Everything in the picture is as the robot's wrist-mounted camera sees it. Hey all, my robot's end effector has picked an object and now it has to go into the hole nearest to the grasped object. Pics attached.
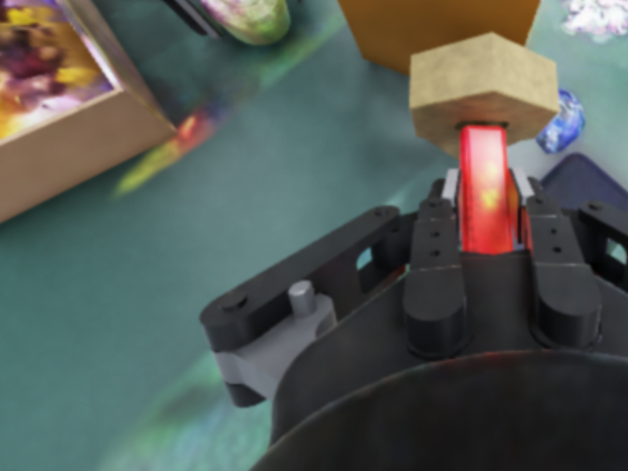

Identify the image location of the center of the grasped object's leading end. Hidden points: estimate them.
(482, 127)
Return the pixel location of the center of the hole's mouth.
(481, 126)
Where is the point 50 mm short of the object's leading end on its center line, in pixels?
(486, 220)
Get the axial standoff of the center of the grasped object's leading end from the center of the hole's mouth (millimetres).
2.5 mm
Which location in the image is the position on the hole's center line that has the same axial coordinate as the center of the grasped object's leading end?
(481, 130)
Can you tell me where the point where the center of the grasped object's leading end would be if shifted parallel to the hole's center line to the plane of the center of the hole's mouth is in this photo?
(482, 123)
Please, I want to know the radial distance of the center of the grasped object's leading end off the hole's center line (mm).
4.6 mm
